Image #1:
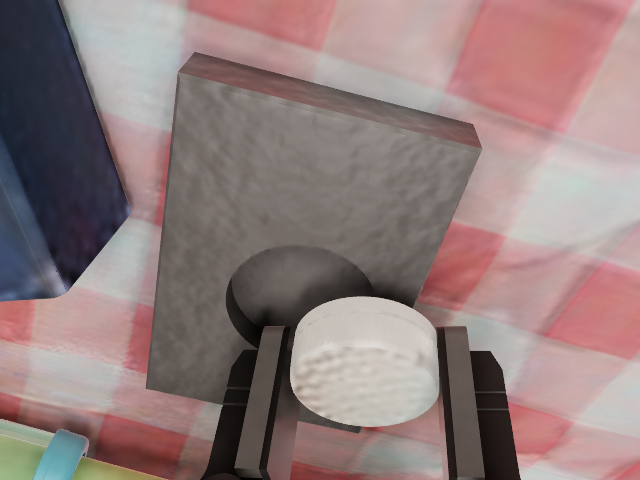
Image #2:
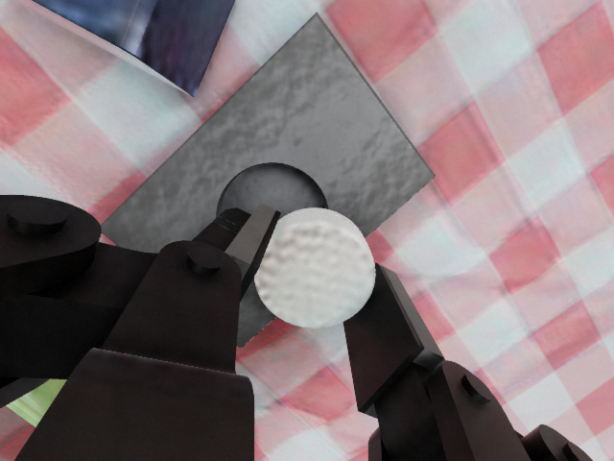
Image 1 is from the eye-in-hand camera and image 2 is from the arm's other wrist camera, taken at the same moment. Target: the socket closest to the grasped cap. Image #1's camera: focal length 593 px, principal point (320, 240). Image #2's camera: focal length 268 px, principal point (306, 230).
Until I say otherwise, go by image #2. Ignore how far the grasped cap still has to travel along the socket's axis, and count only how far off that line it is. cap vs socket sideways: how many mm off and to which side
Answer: 13.0 mm, right

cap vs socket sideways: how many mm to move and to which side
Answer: 13.0 mm, left

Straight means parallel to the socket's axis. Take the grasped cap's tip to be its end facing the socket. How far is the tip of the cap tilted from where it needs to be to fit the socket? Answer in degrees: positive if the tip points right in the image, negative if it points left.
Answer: +6.8°

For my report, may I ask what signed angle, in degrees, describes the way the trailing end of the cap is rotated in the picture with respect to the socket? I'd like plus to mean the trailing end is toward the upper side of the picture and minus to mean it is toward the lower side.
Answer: -7.0°

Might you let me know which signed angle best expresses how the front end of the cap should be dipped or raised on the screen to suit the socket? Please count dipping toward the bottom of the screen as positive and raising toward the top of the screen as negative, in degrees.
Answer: +7.0°

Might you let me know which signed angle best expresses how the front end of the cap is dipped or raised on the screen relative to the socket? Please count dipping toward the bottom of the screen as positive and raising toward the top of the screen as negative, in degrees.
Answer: -7.0°

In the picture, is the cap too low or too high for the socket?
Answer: It's too low in the picture.

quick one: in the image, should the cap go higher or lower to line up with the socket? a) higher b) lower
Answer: a

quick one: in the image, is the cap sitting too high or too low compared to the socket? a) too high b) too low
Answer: b
